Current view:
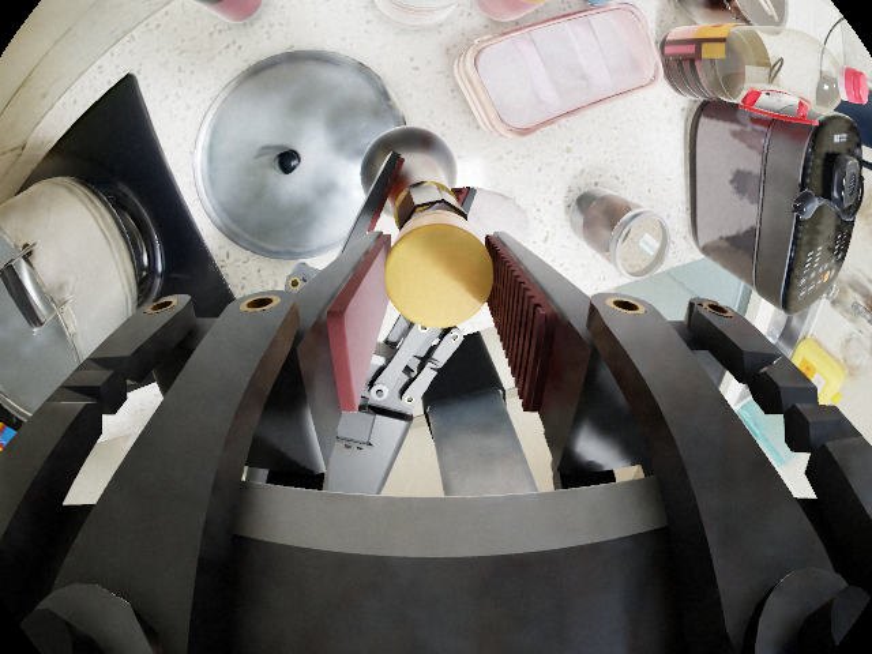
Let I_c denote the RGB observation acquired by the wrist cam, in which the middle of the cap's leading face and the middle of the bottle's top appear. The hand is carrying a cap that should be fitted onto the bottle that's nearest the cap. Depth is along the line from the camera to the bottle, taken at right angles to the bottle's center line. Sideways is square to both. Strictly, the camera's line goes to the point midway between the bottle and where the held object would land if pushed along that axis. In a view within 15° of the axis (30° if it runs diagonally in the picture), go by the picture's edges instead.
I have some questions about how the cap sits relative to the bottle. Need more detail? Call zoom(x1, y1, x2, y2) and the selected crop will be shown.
zoom(370, 160, 530, 320)
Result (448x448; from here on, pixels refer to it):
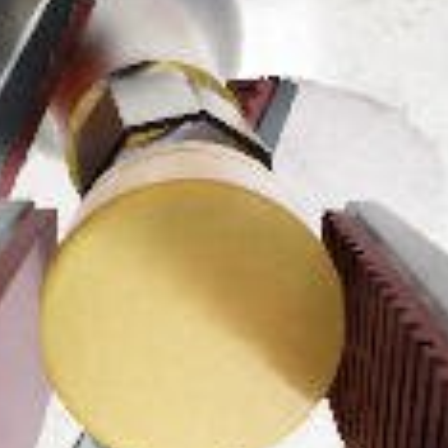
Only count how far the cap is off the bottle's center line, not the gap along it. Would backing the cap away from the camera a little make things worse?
Yes
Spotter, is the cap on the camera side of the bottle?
No
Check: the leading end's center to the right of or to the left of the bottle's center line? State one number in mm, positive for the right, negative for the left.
-2
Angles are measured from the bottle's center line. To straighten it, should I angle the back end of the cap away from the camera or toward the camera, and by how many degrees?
Away from the camera, 10 degrees
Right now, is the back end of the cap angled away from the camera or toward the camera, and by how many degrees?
Toward the camera, 10 degrees
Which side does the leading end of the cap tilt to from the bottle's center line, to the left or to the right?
right
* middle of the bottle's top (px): (183, 205)
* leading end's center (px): (188, 258)
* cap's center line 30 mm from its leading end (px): (191, 328)
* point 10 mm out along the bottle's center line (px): (195, 230)
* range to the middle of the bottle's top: 13.9 cm
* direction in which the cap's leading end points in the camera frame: [0.00, -0.45, 0.89]
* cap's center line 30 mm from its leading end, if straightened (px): (229, 358)
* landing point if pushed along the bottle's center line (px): (183, 246)
